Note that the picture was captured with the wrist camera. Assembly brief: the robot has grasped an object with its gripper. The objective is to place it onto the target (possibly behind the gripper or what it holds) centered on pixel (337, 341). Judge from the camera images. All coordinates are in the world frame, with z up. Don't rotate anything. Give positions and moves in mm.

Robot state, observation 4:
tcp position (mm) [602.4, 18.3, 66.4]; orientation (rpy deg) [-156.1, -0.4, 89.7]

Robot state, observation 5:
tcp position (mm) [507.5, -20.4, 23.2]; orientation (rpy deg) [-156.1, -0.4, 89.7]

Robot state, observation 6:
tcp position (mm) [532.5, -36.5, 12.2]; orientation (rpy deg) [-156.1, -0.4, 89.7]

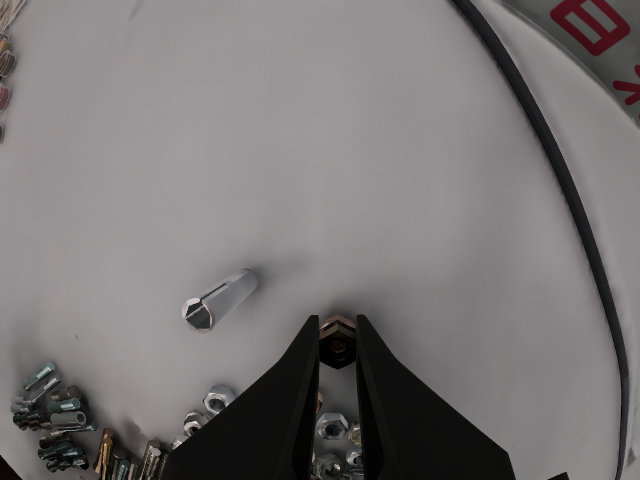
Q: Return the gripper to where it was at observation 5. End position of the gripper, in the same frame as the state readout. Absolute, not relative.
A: [507.5, -20.4, 23.2]
